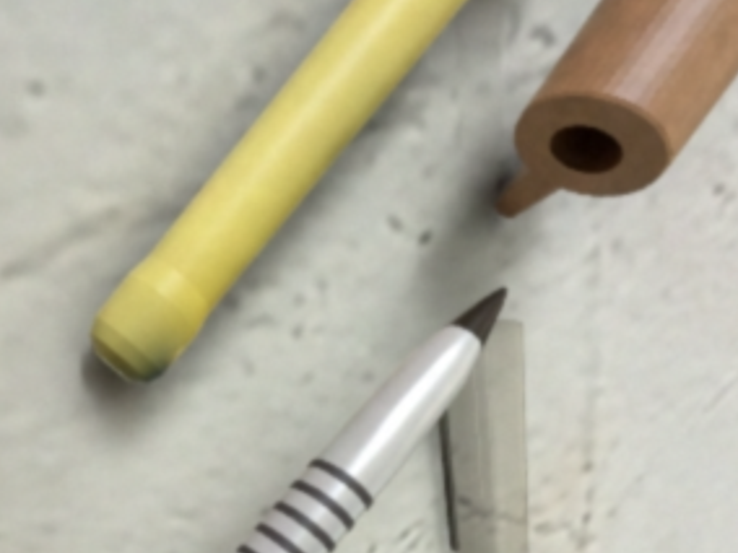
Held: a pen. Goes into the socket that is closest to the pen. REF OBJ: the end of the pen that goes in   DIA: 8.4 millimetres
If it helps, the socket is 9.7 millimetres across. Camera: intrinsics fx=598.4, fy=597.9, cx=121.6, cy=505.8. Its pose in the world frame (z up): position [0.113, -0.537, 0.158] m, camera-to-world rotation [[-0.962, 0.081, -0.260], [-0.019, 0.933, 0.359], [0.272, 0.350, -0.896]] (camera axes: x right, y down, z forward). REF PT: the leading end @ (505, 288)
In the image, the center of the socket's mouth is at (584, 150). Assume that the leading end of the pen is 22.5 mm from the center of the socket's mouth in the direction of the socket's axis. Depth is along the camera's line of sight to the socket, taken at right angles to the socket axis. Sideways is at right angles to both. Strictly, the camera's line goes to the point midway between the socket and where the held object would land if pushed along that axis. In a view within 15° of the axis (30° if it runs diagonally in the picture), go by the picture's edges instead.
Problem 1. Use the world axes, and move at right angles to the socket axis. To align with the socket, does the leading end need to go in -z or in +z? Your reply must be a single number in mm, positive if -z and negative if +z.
3.8
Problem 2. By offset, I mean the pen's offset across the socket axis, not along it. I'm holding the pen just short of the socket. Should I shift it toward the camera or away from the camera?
I should shift it away from the camera.
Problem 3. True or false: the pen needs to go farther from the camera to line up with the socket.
True
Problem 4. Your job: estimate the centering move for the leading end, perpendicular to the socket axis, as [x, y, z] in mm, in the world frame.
[-0.3, 0.2, -3.8]
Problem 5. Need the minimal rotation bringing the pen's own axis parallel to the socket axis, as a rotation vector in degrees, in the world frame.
[-5, 3, 10]
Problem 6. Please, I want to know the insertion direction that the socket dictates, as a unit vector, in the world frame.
[-0.54, -0.84, 0.00]
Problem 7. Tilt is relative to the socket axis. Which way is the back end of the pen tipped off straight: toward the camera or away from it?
The back end is tipped toward the camera.
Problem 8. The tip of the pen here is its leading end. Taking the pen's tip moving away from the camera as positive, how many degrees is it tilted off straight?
11°
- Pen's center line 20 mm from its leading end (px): (415, 394)
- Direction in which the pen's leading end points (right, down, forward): [0.65, -0.76, 0.00]
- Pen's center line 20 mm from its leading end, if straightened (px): (419, 407)
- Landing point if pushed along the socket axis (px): (610, 143)
